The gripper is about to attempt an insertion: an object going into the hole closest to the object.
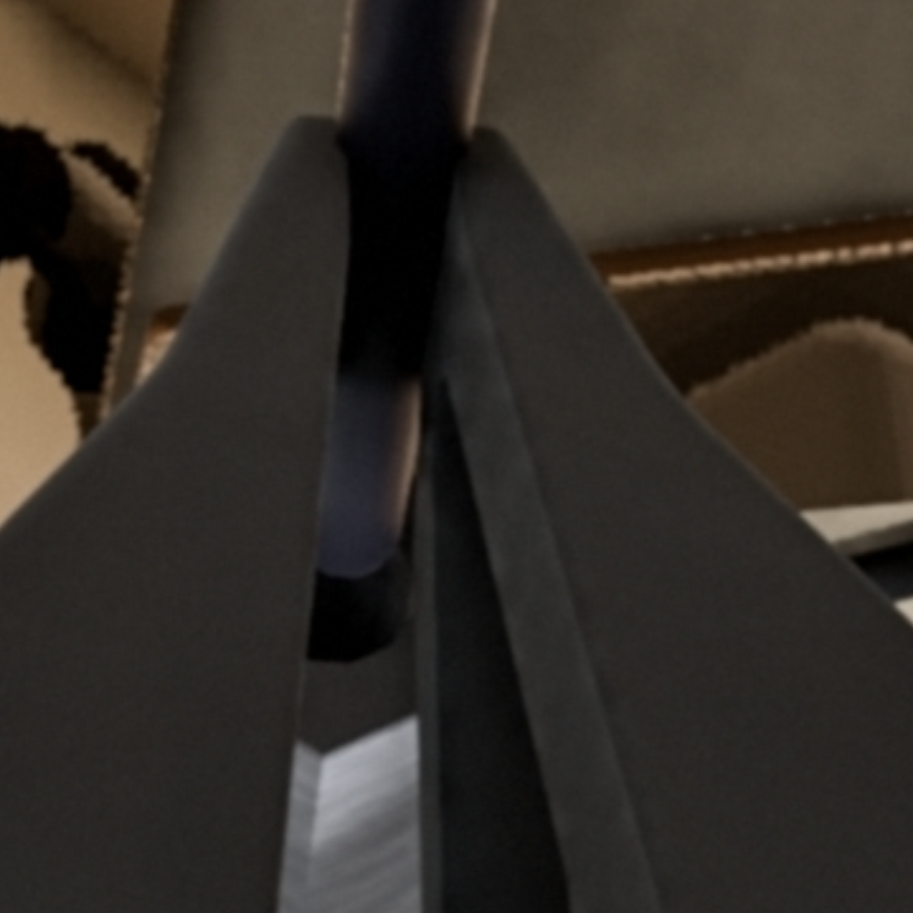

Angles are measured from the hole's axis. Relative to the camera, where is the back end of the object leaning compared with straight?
Away from the camera
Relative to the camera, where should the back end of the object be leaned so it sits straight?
Toward the camera
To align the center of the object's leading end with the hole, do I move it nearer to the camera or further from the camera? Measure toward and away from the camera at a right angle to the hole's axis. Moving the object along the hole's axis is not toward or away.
Nearer
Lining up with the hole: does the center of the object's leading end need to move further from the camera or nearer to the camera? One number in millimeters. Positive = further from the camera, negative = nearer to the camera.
-1.8
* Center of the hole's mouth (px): (333, 588)
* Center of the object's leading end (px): (343, 541)
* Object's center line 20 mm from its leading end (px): (369, 360)
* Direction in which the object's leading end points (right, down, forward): [-0.05, 0.60, 0.80]
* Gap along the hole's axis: 3.7 mm
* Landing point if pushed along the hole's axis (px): (340, 565)
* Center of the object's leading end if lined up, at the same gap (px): (336, 565)
